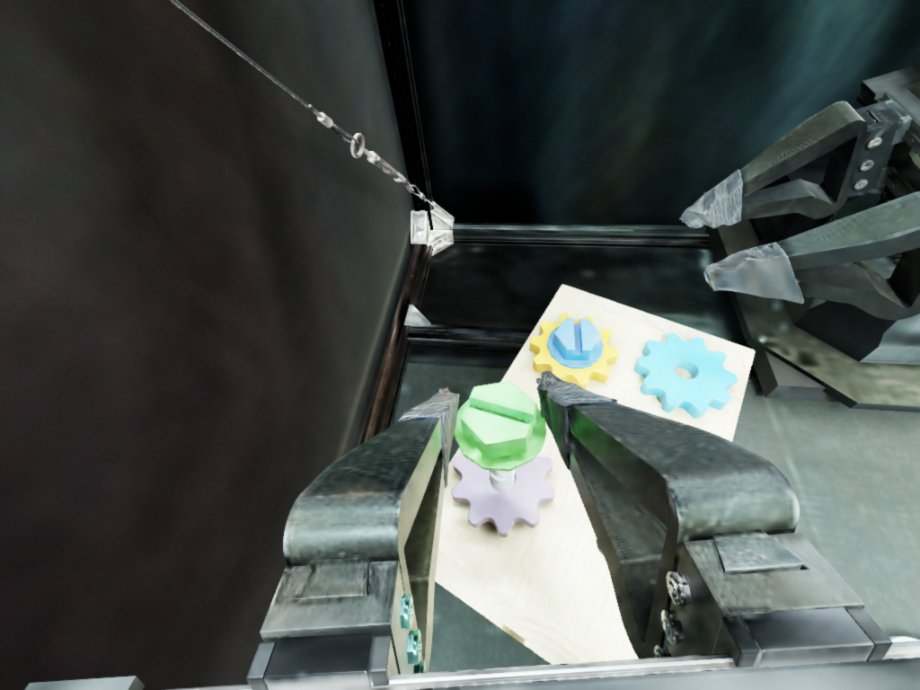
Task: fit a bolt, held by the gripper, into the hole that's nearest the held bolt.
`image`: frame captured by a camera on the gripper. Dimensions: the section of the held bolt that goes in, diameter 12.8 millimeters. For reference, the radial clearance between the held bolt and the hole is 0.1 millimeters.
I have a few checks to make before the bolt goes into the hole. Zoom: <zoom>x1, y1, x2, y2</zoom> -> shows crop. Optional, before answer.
<zoom>420, 420, 560, 560</zoom>
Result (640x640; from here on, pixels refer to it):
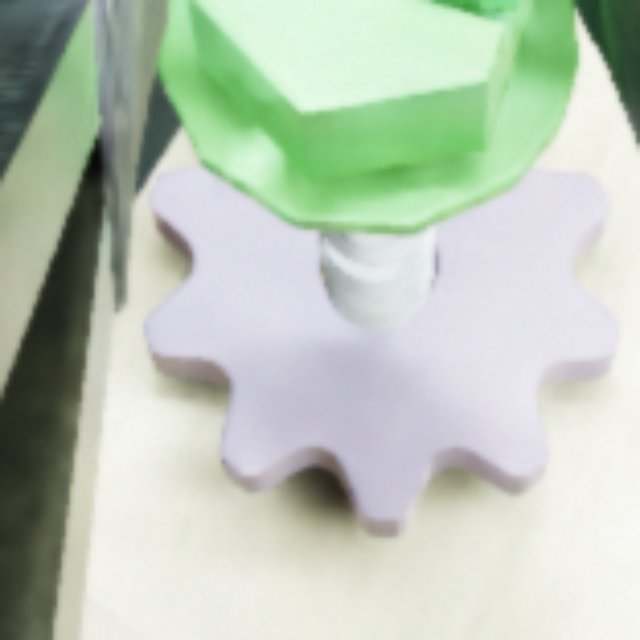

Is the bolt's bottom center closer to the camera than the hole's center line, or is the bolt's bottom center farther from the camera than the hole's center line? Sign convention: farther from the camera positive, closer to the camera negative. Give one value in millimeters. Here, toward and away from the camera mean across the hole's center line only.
-8.9

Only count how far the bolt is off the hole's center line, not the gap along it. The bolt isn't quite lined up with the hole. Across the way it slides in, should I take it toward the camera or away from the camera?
away

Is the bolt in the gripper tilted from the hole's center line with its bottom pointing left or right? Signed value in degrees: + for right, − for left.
1.0

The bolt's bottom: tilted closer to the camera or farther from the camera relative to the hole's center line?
Closer

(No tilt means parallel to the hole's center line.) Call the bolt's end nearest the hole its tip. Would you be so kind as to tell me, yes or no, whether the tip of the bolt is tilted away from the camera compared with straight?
No

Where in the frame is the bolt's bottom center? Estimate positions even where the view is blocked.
[377, 279]

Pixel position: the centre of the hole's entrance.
[378, 259]

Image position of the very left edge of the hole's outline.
[318, 258]

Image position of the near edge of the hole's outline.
[378, 320]

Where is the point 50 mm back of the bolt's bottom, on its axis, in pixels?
[365, 28]

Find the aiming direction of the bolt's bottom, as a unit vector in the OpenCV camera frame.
[0.10, 0.65, 0.75]

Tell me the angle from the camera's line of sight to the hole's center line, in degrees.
18.5°

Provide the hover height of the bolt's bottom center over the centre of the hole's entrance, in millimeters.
20.9 mm

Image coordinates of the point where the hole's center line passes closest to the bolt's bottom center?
[377, 192]

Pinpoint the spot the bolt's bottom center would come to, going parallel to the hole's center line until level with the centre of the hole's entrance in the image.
[378, 341]
